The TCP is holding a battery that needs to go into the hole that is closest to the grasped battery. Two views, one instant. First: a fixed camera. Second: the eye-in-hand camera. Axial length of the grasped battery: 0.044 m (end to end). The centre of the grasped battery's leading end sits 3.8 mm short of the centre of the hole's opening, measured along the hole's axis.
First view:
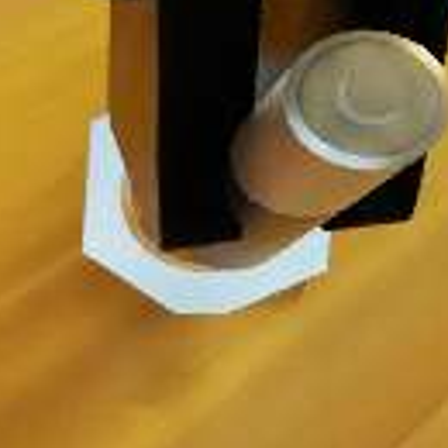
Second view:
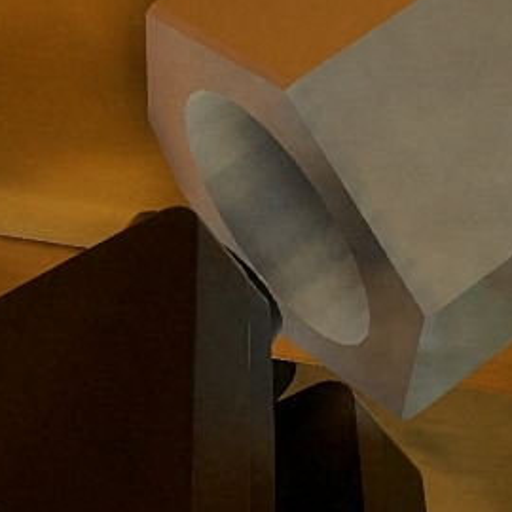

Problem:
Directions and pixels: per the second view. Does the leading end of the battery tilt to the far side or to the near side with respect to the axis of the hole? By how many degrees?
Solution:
Far side, 6 degrees
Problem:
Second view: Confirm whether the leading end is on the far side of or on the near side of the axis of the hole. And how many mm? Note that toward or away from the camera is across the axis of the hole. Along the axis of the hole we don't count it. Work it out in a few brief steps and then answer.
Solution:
Leading end at (209, 271), hole at (274, 219)
Gap along the axis ≈ 3.8 mm
Pushed straight in, it lands at (262, 234)
Its miss has a component of 18.9 px to the far side
Scale that way ≈ 5.84 px/mm
Offset = 18.9 / 5.84 = 3.2 mm
=> Far side, 3.2 mm
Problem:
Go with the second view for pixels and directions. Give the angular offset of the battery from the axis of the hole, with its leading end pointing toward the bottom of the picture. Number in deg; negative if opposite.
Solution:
-17
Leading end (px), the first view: (230, 221)
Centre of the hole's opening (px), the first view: (206, 194)
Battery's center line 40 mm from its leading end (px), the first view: (356, 108)
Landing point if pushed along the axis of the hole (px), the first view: (229, 219)
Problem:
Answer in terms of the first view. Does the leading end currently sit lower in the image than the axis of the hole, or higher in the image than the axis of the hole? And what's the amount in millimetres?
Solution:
Lower, 2.4 mm
